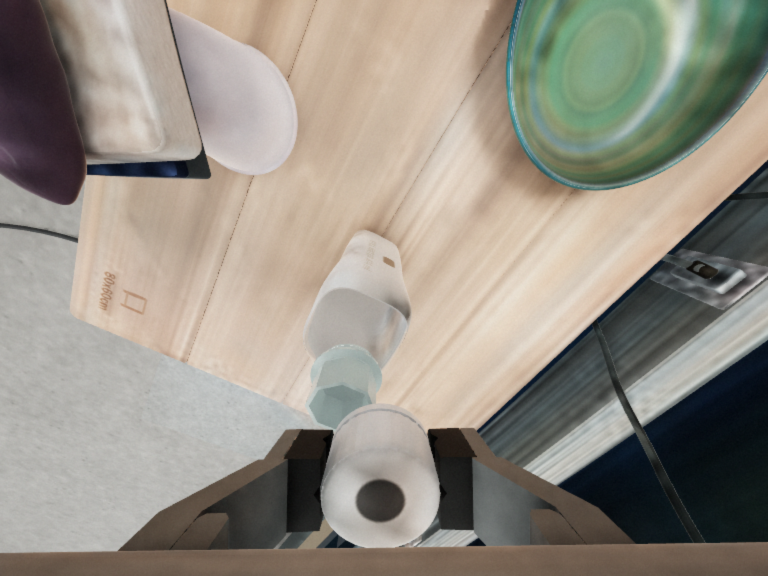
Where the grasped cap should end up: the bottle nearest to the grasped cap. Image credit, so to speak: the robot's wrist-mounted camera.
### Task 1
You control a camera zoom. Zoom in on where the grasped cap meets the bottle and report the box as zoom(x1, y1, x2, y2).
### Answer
zoom(230, 300, 500, 570)
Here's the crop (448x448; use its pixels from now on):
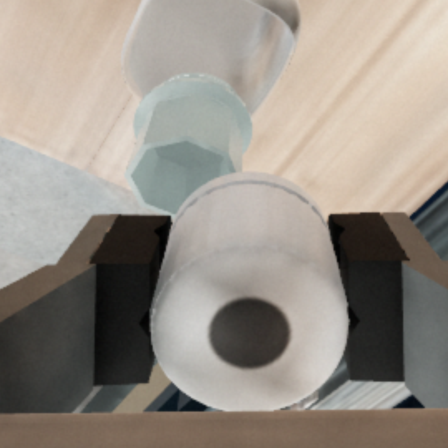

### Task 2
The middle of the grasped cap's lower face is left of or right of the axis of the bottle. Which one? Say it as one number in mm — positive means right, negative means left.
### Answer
15.3

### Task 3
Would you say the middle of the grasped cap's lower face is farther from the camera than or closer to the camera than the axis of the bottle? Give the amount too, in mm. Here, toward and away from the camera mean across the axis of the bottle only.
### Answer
farther, 0.6 mm

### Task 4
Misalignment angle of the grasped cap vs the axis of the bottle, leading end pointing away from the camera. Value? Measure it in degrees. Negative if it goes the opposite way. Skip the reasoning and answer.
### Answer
13.8

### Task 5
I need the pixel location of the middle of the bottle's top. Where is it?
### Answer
(183, 181)

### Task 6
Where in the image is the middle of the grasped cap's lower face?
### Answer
(249, 243)

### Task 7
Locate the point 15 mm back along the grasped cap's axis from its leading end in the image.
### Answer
(249, 318)

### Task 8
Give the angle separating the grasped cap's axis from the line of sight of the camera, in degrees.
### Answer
41.9°

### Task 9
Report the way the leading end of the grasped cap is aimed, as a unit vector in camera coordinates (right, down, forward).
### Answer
[-0.01, -0.15, 0.99]

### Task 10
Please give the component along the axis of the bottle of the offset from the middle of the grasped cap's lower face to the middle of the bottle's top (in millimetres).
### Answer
12.6 mm

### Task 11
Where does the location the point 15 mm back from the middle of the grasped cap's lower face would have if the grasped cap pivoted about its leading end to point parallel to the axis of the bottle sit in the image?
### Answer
(248, 334)

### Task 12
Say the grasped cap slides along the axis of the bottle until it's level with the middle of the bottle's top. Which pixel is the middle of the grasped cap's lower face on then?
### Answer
(250, 188)

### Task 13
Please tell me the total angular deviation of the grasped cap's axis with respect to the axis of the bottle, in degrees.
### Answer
13.8°
